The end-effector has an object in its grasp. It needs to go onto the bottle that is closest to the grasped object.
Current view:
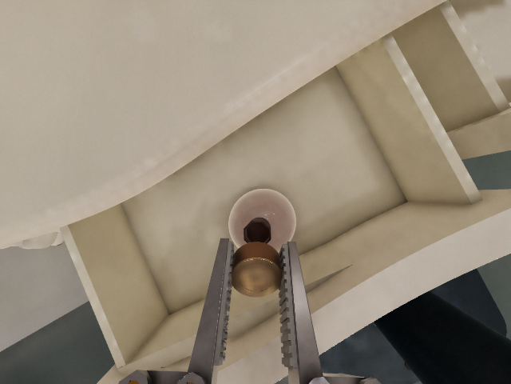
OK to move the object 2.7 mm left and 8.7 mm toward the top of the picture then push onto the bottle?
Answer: No. Swing the object's back end 5° left and 25° toward the top of the picture, pivoting on its leading end. Then make that move, and push it straight on.
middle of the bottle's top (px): [257, 234]
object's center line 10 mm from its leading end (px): [256, 273]
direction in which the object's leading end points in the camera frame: [0.00, -0.40, 0.92]
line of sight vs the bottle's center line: 12°
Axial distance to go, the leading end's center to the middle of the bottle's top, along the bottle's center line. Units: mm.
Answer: Hard to tell from nearly end-on: about 25 to 43 mm. A side view would help.
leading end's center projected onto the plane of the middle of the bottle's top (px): [260, 244]
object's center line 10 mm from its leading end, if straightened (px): [254, 266]
